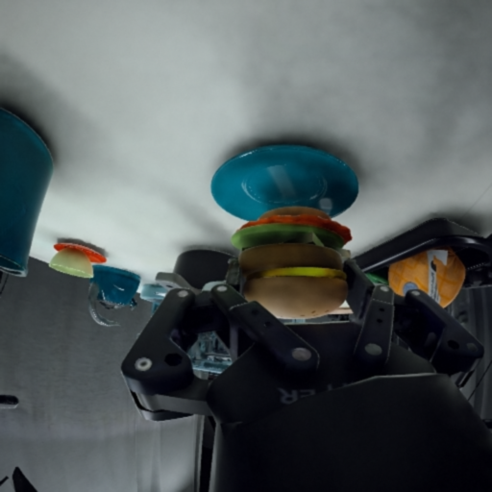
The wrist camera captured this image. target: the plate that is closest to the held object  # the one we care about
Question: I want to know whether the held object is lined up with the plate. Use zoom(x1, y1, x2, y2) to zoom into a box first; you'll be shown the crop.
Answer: zoom(190, 50, 490, 350)
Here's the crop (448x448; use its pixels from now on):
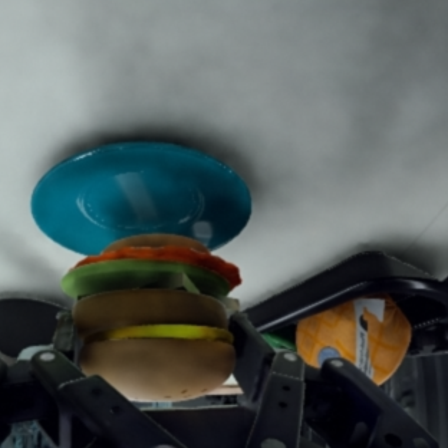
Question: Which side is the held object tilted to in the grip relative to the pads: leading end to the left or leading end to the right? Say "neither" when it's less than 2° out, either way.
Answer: neither
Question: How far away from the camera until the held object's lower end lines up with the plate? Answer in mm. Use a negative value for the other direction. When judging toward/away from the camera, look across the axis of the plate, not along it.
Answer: -11.8
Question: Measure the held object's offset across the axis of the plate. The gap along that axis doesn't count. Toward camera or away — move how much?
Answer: 11.8 mm toward the camera.
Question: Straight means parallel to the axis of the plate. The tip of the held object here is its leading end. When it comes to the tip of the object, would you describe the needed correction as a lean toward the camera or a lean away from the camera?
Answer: Away
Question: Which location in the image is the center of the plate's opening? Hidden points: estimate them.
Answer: (140, 219)
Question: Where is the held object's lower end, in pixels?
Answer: (155, 253)
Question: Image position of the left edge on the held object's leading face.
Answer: (102, 254)
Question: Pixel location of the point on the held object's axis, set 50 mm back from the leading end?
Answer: (156, 362)
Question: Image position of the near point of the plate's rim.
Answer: (136, 150)
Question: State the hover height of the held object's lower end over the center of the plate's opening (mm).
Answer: 11.5 mm
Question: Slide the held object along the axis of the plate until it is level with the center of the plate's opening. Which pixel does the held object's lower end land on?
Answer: (155, 232)
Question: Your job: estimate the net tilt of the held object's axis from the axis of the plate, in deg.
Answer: 4°
